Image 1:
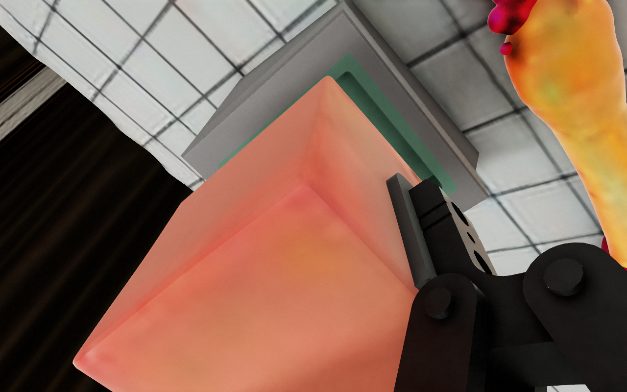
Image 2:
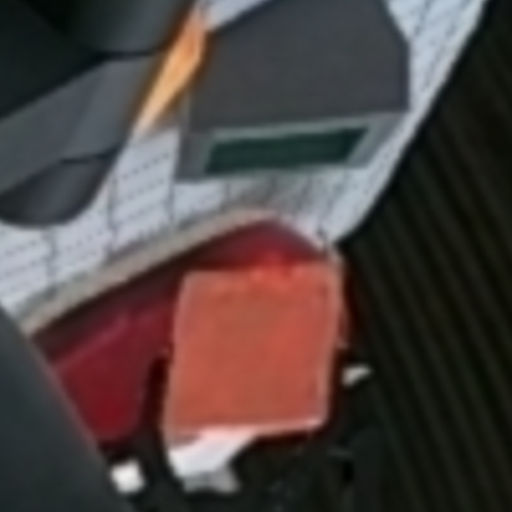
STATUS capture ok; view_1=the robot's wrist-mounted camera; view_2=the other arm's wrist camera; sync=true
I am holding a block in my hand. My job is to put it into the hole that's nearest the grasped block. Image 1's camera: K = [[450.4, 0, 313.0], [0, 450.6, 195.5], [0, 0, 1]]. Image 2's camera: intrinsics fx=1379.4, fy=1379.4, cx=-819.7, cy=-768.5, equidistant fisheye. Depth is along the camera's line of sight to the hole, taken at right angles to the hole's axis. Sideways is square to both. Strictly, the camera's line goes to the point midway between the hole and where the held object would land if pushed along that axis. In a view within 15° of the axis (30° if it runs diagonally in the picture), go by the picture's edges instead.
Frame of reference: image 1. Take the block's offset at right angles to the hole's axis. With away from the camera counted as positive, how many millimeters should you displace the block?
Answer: 13 mm

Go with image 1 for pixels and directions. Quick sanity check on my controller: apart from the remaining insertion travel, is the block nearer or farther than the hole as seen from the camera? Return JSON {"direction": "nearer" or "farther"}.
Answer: {"direction": "nearer"}

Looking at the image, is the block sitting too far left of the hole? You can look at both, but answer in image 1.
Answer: Yes

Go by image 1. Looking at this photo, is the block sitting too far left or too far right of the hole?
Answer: It's sitting too far left.

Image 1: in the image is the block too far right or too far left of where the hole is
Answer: too far left
